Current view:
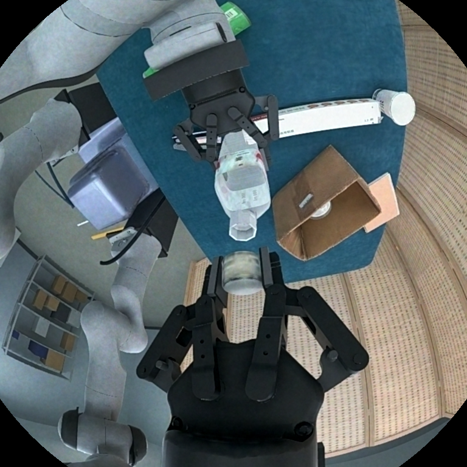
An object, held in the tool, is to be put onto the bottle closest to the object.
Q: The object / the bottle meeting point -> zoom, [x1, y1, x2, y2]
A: [190, 190, 320, 320]
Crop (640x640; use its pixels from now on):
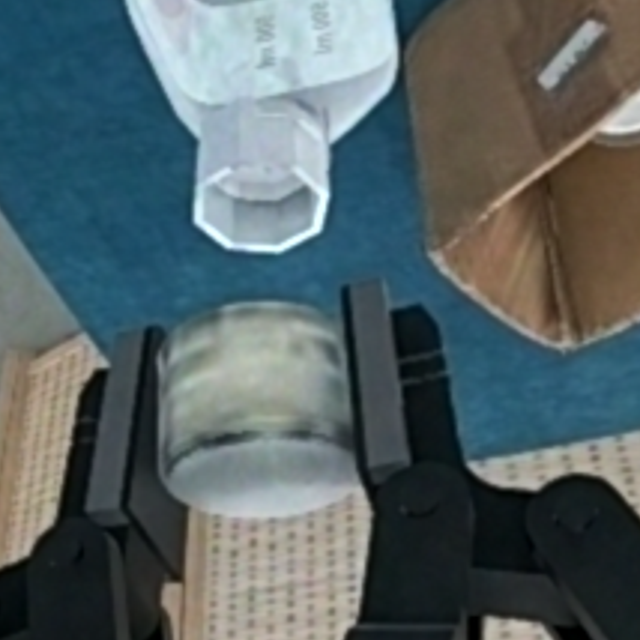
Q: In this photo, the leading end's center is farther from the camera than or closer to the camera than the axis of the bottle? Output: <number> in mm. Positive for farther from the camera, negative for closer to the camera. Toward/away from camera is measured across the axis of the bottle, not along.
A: -6.3
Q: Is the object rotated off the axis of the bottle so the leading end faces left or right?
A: Left
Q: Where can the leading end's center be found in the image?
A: [259, 359]
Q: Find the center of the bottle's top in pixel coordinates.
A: [260, 208]
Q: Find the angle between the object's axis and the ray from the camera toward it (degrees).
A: 58°
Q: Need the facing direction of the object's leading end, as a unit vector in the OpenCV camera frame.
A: [-0.02, -0.76, 0.65]
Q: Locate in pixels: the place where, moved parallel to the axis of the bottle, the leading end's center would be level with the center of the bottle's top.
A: [258, 185]
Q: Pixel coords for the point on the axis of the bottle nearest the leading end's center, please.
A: [261, 381]
